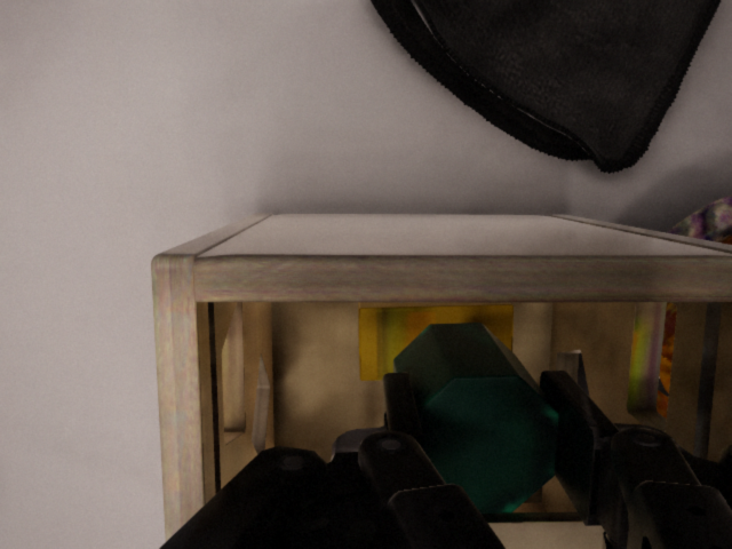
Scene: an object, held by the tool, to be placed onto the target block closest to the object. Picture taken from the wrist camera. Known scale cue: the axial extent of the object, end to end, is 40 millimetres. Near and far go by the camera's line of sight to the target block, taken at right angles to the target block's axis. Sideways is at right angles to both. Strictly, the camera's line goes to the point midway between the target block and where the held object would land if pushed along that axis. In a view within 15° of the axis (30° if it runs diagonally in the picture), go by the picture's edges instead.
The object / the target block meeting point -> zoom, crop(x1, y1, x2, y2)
crop(260, 210, 580, 530)
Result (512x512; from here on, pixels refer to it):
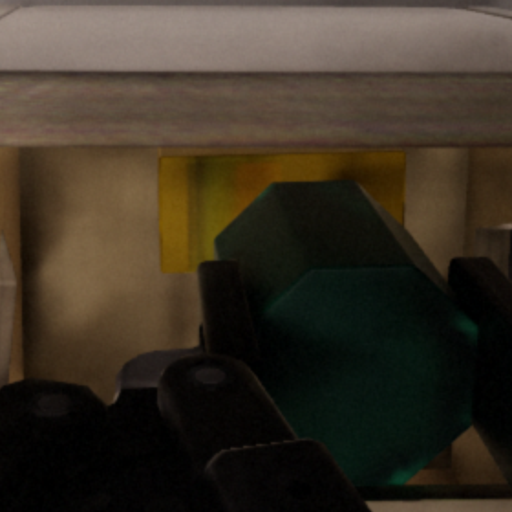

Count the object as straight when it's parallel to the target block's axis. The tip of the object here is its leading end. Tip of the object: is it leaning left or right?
Right.

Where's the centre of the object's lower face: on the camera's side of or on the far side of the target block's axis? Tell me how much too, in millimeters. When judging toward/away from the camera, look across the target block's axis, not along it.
2.1 mm to the camera's side

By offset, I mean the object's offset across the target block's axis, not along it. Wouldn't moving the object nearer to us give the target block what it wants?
No

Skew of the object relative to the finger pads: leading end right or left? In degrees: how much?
0°

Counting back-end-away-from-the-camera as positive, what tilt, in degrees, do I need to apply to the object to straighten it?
-4 degrees

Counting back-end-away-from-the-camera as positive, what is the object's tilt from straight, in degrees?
4 degrees
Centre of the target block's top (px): (283, 213)
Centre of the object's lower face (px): (310, 272)
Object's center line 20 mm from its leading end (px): (329, 320)
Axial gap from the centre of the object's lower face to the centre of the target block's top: 47.5 mm
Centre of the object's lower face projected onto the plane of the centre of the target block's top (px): (276, 207)
